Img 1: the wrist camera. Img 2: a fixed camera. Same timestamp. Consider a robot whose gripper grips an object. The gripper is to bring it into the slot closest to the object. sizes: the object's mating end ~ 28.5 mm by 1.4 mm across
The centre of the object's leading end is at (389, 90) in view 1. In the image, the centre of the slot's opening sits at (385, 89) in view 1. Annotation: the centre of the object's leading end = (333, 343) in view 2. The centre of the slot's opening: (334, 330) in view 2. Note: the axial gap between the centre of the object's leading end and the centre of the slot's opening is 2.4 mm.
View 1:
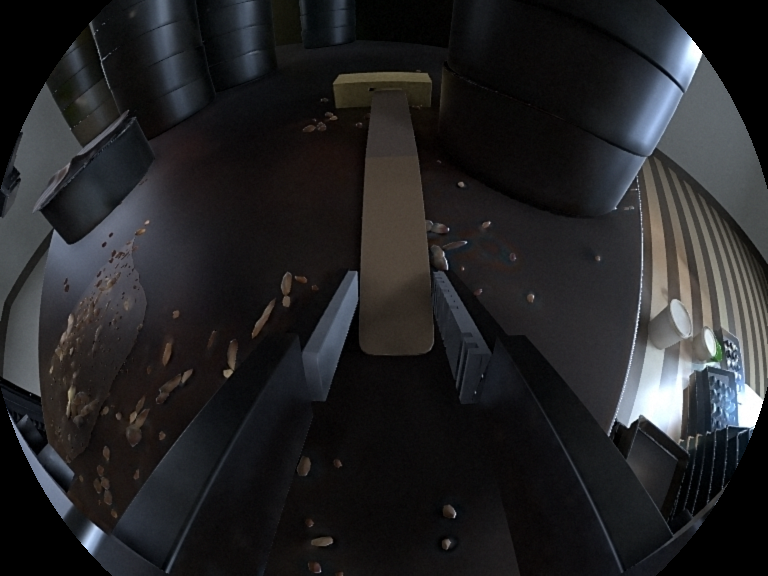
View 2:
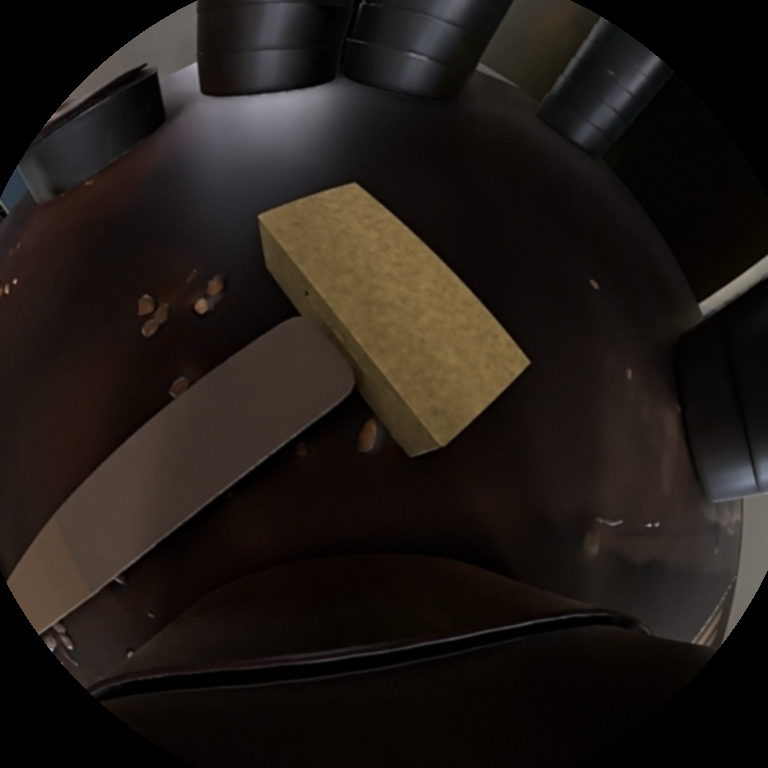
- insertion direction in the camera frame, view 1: [0.02, -0.85, 0.53]
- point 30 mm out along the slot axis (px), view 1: (384, 98)
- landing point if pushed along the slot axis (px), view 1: (389, 89)
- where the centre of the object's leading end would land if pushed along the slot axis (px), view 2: (340, 339)

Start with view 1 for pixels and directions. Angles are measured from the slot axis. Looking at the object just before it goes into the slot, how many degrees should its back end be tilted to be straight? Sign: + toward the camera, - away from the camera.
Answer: +4°

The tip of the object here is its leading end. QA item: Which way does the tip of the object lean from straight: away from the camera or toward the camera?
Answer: The tip leans 4° toward the camera.
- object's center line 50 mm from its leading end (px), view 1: (389, 112)

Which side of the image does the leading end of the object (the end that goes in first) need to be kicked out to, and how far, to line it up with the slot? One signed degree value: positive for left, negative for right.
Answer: -2°

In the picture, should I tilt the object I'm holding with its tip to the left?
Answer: No

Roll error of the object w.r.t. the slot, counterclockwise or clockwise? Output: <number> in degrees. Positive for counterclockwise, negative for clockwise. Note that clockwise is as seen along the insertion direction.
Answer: 2

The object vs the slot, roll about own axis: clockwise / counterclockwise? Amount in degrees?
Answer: counterclockwise, 2°
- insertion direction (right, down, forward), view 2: [0.76, -0.54, 0.36]
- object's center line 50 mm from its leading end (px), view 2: (185, 452)
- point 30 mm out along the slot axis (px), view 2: (239, 389)

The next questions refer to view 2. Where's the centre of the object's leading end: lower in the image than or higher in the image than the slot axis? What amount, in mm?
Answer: lower, 3 mm

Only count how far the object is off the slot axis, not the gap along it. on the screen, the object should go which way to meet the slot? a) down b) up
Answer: b

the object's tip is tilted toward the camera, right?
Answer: yes

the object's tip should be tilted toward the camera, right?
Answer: no
